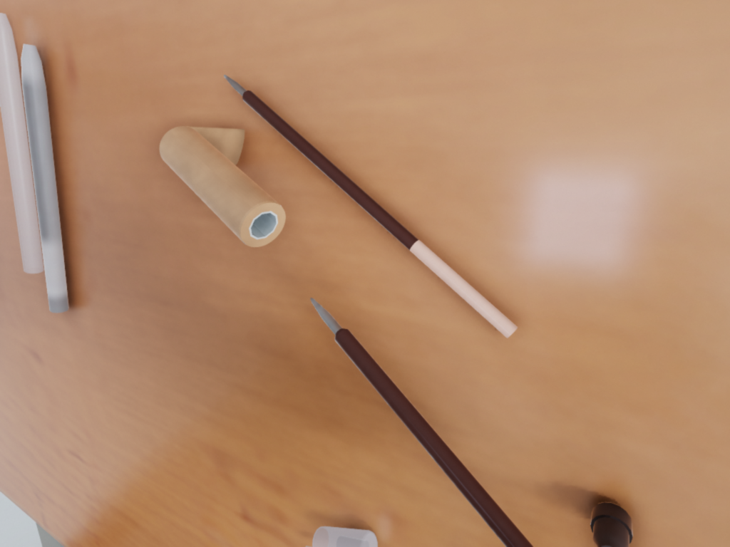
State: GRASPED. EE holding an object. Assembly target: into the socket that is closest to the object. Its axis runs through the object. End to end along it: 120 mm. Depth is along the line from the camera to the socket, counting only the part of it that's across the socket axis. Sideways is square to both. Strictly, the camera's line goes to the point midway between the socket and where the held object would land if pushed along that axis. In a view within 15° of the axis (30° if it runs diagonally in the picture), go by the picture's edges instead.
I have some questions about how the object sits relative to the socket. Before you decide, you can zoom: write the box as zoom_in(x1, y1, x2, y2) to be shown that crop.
zoom_in(220, 160, 420, 360)
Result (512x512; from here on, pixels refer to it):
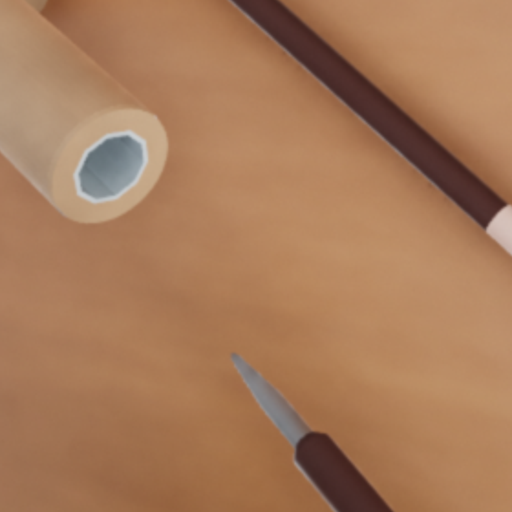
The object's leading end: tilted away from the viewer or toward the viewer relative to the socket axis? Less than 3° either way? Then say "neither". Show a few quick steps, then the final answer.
Leading end at (231, 353)
10 mm back along its center line: (297, 432)
If it were straight, that would be at (299, 421)
The difference has a component of 7.5 px away from the viewer
At about 5.06 px/mm, that's 7.5 / 5.06 = 1.5 mm
Its rear end leans asin(1.5 / 10) = 9° that way, so its leading end points toward the viewer
Answer: toward
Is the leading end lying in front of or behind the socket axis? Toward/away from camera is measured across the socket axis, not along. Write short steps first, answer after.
Leading end at (231, 353), socket at (111, 167)
Gap along the axis ≈ 20.6 mm
Pushed straight in, it lands at (109, 230)
Its miss has a component of 43.4 px away from the viewer
Scale that way ≈ 6.87 px/mm
Offset = 43.4 / 6.87 = 6.3 mm
Answer: behind
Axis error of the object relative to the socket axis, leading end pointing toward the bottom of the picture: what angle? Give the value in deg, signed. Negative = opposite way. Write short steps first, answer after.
Leading end at (231, 353)
10 mm back along its center line: (297, 432)
If it were straight, that would be at (299, 421)
The difference has a component of 9.3 px toward the bottom of the picture
At about 11.39 px/mm, that's 9.3 / 11.39 = 0.8 mm
Its rear end leans asin(0.8 / 10) = 5° that way, so its leading end points toward the top of the picture
Answer: -5
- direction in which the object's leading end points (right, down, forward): [-0.64, -0.69, 0.35]
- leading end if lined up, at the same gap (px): (240, 289)
